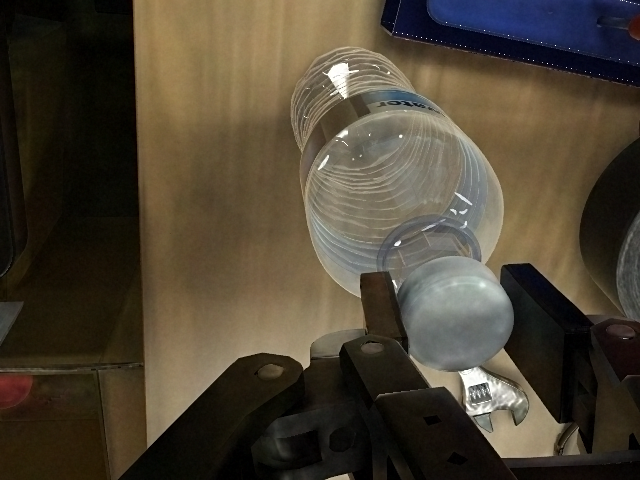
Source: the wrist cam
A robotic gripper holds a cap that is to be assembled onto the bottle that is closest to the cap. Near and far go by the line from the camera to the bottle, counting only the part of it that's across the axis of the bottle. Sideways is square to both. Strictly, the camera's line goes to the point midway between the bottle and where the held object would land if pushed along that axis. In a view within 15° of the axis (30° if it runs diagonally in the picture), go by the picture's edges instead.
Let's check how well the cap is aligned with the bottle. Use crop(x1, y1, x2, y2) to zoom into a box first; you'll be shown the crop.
crop(320, 190, 540, 410)
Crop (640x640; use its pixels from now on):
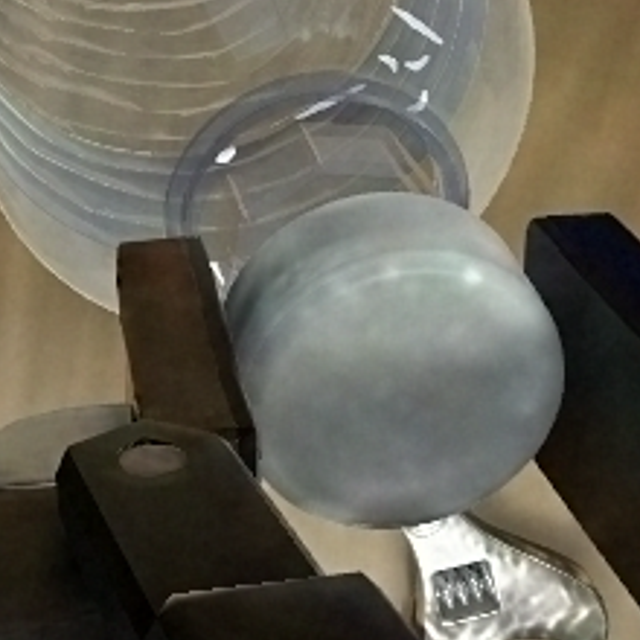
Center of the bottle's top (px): [342, 261]
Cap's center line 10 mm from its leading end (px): [399, 401]
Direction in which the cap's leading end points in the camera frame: [-0.05, -0.48, 0.88]
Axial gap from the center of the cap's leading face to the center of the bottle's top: 0.0160 m
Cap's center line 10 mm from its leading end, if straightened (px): [402, 396]
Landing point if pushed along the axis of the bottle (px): [329, 239]

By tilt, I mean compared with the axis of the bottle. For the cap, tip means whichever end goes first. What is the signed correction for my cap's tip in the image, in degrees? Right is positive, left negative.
-2°

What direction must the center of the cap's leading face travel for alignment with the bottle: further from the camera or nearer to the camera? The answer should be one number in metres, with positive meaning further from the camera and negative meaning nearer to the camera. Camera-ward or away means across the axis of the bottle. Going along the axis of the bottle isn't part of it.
0.0027

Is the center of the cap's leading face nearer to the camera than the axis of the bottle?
Yes

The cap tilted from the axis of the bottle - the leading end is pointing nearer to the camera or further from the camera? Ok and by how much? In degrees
Nearer, 2 degrees

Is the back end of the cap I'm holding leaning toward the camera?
No.
